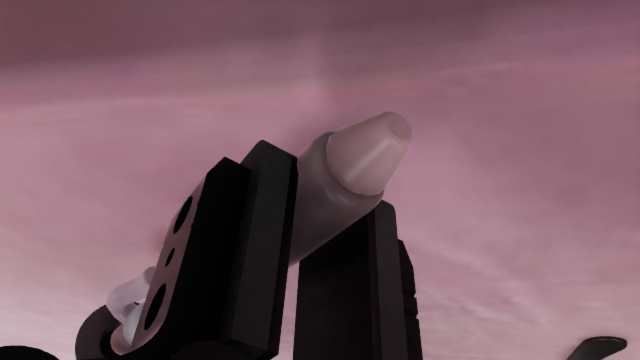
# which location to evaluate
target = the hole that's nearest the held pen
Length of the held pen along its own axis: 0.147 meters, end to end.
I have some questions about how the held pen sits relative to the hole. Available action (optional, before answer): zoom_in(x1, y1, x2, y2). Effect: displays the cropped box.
zoom_in(70, 260, 170, 360)
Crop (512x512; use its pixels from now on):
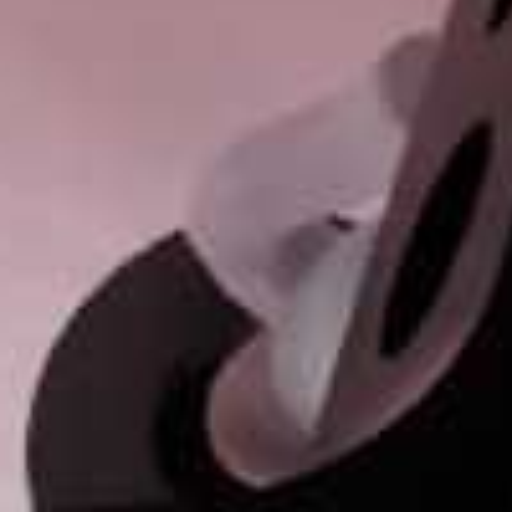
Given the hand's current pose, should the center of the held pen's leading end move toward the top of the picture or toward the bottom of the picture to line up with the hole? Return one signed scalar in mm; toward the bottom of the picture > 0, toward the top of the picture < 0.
-0.3
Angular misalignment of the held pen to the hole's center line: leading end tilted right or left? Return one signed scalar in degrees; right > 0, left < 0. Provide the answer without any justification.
-12
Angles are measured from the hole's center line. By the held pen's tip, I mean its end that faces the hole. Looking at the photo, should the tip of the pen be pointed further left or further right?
It should be pointed further right.
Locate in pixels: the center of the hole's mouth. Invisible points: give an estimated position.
(265, 420)
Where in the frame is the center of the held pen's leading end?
(282, 415)
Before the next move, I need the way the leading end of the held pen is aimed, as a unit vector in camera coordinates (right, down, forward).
[-0.55, 0.43, 0.72]
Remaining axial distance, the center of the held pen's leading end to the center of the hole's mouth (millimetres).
Unclear when looking along the axis: about 0 to 10 mm. A side view would help.
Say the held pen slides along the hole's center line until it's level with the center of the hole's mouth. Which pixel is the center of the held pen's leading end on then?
(279, 426)
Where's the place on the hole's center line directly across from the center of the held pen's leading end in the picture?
(267, 409)
